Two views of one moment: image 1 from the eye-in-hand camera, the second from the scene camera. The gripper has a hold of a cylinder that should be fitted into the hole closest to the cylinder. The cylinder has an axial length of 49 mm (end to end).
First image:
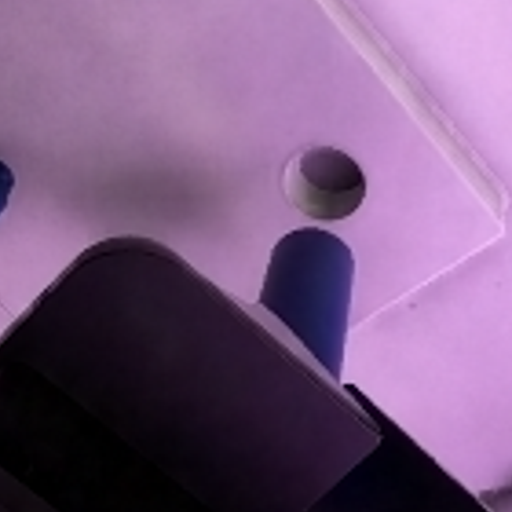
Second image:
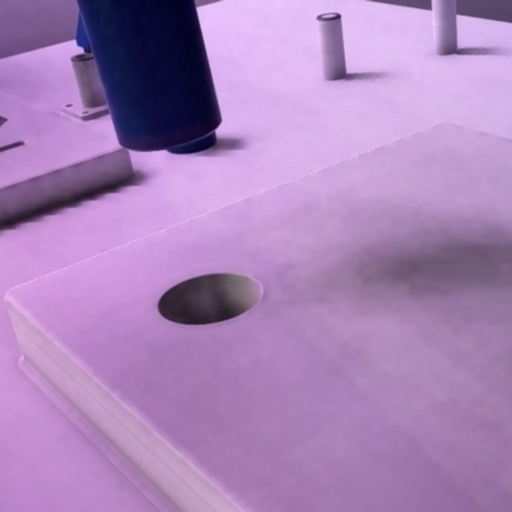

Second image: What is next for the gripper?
Swing the cylinder's tail end 3° right, pivoting on its leading end. Shift the cylinder 1 mm right and 4 mm toward the camera. Then guide it straight in.
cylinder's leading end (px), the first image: (312, 264)
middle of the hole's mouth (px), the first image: (324, 184)
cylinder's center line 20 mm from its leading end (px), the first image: (300, 325)
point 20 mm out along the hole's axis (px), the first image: (308, 230)
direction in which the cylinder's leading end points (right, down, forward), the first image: [0.09, -0.37, 0.92]
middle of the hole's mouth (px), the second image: (210, 297)
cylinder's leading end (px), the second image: (171, 133)
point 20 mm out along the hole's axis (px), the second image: (187, 180)
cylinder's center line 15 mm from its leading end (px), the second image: (144, 31)
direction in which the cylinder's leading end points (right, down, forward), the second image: [0.17, 0.84, 0.52]
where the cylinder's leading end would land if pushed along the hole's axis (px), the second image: (202, 287)
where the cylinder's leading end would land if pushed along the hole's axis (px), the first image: (332, 200)
